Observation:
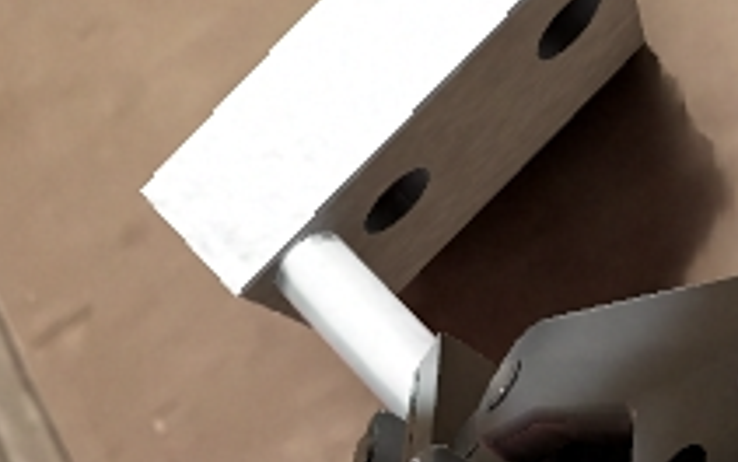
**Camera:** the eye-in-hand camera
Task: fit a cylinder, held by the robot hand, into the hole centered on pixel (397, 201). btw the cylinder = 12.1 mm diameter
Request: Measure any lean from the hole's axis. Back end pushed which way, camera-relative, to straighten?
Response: Away from the camera.

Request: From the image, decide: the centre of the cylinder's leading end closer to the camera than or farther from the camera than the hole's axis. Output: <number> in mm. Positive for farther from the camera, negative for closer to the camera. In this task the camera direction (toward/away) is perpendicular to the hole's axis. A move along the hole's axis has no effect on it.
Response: -10.5

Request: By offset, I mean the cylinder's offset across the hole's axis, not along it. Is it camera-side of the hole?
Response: Yes.

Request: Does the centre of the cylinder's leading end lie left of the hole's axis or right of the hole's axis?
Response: left

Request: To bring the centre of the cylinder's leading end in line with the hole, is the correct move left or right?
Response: right
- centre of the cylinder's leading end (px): [306, 261]
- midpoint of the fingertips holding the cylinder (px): [459, 426]
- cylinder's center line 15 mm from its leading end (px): [367, 326]
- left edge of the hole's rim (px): [366, 231]
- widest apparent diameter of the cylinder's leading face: 79 px
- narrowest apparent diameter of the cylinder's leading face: 37 px
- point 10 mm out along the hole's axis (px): [439, 242]
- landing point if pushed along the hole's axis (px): [303, 258]
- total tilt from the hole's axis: 5.5°
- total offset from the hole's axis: 19.9 mm
